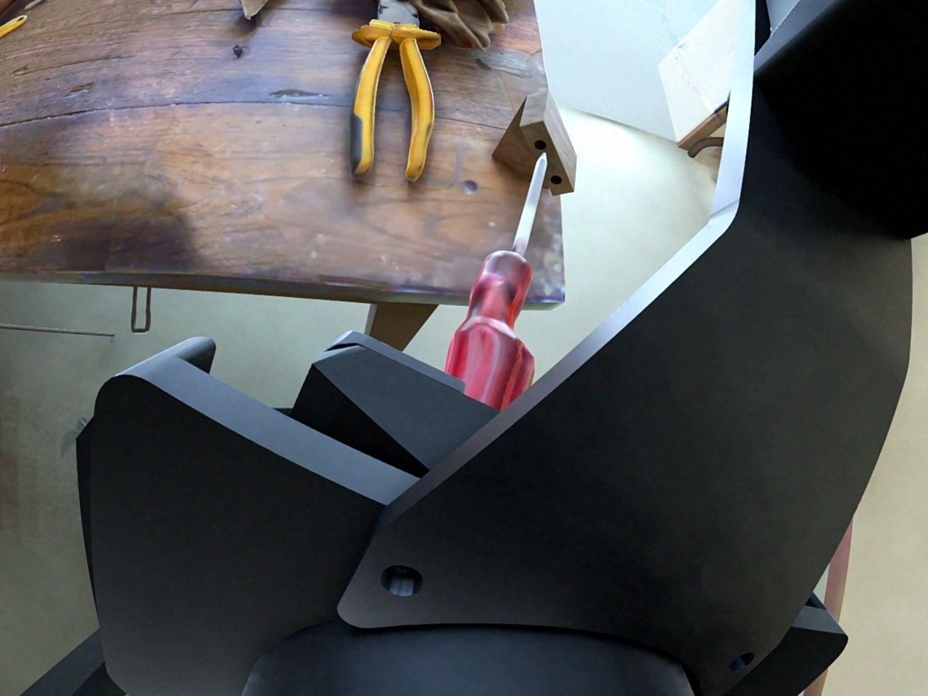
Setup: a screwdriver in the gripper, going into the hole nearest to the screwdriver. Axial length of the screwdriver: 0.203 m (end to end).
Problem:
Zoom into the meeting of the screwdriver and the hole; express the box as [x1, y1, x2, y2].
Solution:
[480, 110, 580, 210]
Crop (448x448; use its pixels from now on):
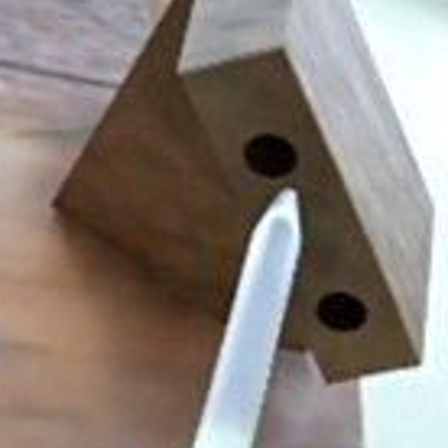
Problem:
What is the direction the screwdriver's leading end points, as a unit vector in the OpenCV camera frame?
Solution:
[0.27, -0.77, 0.59]
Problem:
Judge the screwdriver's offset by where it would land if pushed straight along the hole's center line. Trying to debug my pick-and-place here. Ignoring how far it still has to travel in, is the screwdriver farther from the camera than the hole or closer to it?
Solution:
Farther
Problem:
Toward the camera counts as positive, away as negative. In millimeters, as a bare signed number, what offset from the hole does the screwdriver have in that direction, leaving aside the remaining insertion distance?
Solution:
-2
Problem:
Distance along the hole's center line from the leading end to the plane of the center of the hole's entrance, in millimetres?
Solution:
5 mm
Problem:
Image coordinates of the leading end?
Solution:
(288, 197)
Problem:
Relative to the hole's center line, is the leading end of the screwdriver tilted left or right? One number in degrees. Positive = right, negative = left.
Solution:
+3.5
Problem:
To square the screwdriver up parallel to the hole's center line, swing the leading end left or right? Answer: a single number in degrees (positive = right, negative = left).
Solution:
-3.5
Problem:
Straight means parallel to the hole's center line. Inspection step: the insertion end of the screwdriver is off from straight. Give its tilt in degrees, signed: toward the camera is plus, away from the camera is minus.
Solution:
-7.2°
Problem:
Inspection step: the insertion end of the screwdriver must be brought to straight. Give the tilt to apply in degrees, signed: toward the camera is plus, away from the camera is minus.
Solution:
7.2°
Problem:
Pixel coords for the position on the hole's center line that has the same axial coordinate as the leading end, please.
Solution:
(266, 177)
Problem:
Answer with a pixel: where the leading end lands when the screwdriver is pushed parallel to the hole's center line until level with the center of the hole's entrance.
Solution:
(291, 175)
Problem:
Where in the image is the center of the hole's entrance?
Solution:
(270, 156)
